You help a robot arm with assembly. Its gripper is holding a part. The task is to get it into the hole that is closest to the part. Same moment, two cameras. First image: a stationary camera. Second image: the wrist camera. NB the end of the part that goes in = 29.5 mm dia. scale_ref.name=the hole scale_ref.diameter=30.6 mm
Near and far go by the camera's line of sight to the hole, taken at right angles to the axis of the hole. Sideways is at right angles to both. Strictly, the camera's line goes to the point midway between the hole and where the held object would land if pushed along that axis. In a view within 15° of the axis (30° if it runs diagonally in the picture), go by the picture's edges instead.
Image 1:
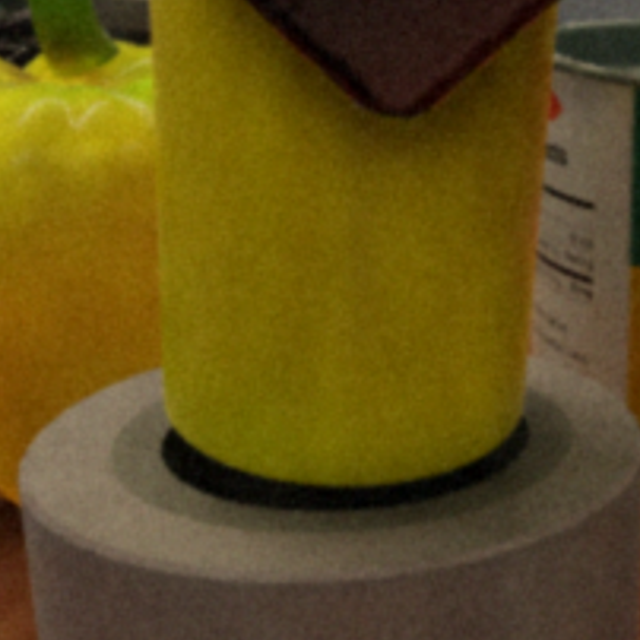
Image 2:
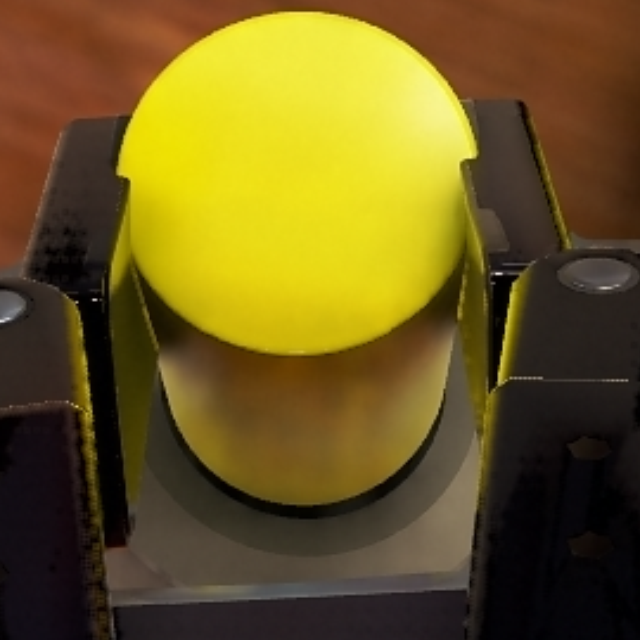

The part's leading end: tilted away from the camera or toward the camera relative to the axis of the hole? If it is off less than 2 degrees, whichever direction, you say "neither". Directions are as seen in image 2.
Away
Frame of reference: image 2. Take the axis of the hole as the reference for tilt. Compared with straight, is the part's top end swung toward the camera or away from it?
The top end is swung toward the camera.
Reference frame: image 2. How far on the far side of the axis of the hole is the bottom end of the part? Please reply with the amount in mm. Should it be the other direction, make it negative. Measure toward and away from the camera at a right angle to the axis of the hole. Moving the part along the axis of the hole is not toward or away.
-0.1
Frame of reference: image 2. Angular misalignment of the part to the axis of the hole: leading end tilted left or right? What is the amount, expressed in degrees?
5 degrees right
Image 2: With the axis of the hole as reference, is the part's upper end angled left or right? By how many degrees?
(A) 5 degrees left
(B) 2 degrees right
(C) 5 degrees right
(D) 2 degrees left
A
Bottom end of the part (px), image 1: (350, 398)
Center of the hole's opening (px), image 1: (352, 434)
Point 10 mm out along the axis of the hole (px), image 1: (348, 328)
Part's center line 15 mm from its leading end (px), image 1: (354, 242)
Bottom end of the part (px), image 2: (305, 363)
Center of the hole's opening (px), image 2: (303, 374)
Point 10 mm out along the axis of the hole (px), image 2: (314, 342)
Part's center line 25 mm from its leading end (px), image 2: (302, 293)
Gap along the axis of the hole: 3.6 mm
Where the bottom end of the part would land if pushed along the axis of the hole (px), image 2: (302, 374)
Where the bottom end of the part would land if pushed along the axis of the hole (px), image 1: (352, 435)
